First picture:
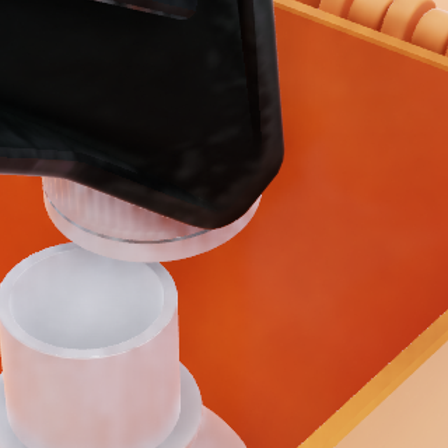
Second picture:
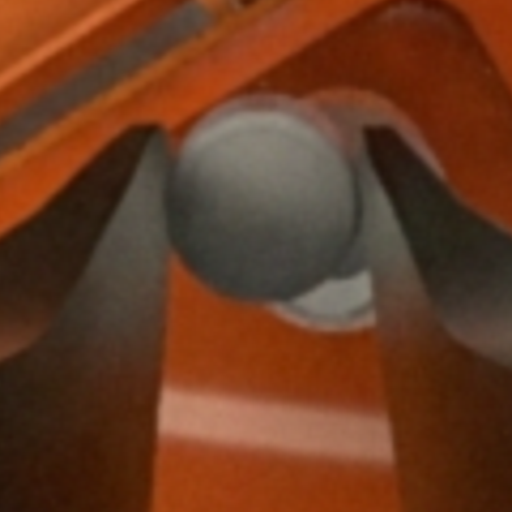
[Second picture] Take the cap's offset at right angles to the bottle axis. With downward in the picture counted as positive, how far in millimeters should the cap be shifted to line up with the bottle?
+12.3 mm

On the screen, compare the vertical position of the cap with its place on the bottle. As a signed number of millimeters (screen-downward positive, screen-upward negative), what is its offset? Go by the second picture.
-12.3 mm

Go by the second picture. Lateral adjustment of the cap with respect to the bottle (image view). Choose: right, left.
Right

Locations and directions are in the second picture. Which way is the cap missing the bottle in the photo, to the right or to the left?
It's missing it to the left.

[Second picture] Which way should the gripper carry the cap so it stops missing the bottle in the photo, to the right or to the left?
It should carry it to the right.

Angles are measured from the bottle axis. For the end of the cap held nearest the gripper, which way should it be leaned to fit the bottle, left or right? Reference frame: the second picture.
left

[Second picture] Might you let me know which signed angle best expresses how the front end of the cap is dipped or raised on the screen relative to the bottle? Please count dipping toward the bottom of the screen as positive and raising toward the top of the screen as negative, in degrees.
-2°

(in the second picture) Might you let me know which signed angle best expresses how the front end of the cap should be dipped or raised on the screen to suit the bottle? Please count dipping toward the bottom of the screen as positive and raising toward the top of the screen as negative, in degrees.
+2°

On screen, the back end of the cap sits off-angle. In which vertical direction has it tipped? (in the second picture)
Down
